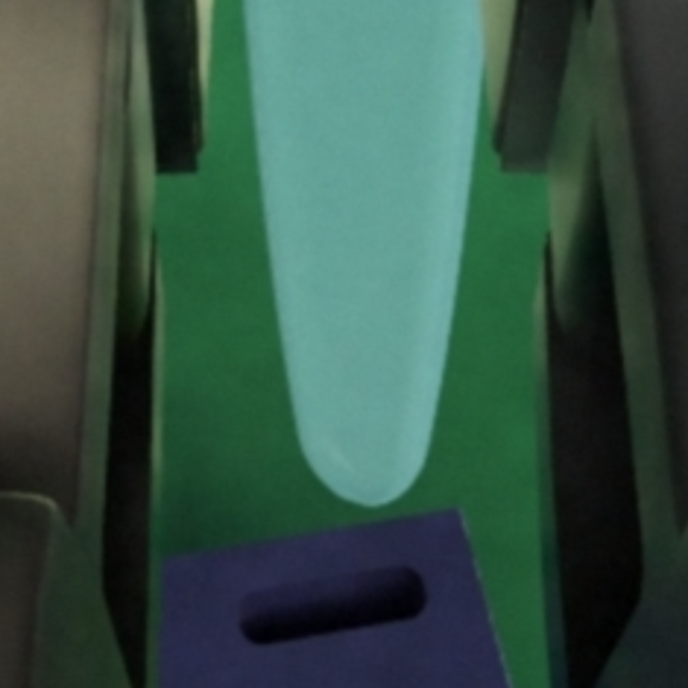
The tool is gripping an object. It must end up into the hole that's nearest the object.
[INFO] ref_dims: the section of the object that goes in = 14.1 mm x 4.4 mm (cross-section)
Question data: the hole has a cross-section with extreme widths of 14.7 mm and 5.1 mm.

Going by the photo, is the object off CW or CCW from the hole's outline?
It's off 37° CW.

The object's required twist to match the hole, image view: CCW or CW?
CCW

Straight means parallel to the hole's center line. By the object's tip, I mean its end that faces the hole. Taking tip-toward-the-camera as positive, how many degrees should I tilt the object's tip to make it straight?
-11 degrees

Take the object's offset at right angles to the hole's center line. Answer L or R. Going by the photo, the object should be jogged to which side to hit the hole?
L

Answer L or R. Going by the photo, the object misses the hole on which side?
R

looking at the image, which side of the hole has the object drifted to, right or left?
right
